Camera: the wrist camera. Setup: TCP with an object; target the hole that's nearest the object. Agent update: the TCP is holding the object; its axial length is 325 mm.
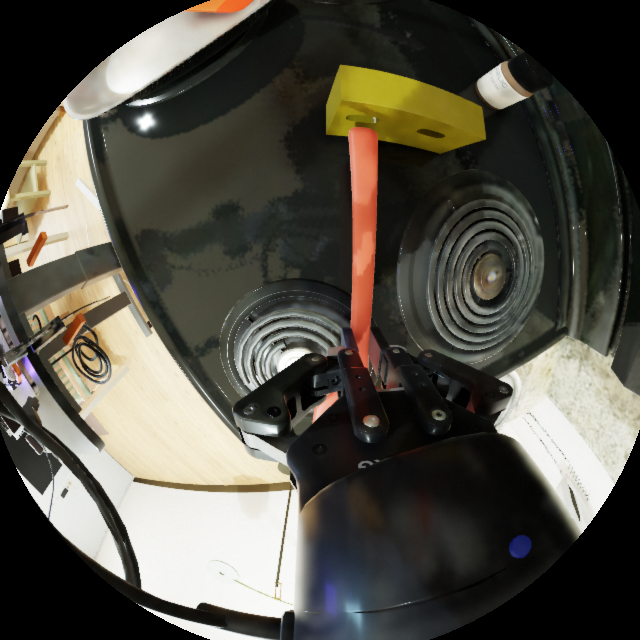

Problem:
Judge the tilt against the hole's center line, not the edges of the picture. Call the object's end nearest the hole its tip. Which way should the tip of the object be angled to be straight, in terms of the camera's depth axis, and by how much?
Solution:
Toward the camera, 3°
